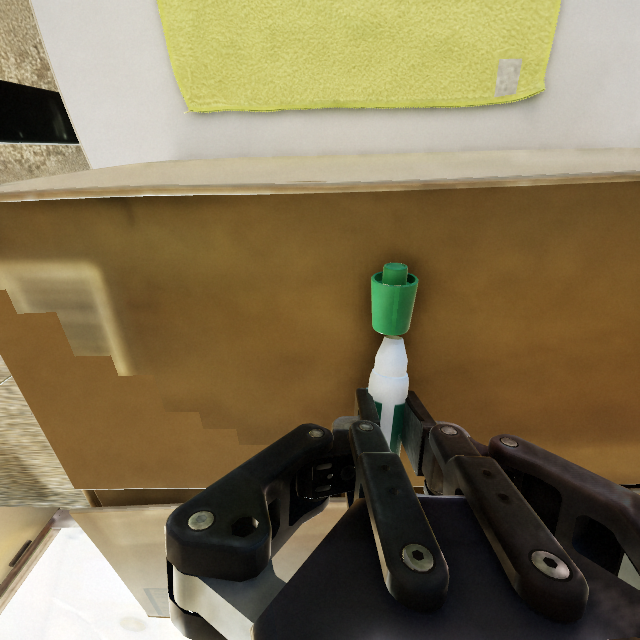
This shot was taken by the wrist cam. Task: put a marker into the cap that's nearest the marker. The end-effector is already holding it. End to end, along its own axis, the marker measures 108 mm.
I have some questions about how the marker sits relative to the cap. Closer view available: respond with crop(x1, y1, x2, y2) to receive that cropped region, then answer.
crop(310, 310, 440, 440)
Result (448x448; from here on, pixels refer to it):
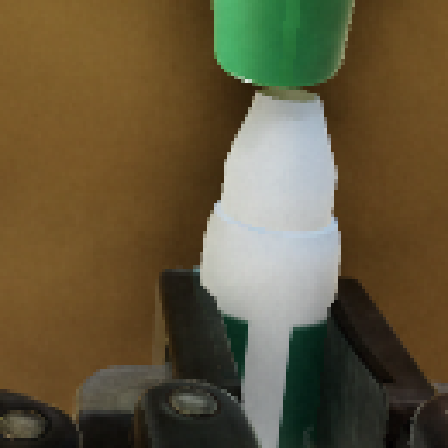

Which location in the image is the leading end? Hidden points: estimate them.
(289, 94)

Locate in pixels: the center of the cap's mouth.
(277, 57)

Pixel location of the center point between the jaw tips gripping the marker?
(251, 337)

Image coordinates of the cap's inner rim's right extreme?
(335, 63)

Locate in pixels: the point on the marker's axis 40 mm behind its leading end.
(256, 378)

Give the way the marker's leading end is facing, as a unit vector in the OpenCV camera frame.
[0.07, -0.98, -0.18]

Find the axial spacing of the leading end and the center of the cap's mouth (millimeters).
5.1 mm

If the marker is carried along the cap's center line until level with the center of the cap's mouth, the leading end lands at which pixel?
(292, 60)

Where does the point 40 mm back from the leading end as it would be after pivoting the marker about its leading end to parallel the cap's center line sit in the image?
(266, 331)

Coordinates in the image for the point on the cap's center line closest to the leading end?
(274, 91)

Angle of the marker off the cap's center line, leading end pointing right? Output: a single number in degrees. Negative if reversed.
1

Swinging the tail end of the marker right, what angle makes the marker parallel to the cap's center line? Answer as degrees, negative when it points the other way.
1

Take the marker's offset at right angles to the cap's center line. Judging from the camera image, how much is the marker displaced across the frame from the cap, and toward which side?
1.9 mm toward the right

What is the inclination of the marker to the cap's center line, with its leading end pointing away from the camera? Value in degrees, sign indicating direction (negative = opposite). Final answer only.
17

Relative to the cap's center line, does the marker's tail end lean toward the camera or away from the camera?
toward
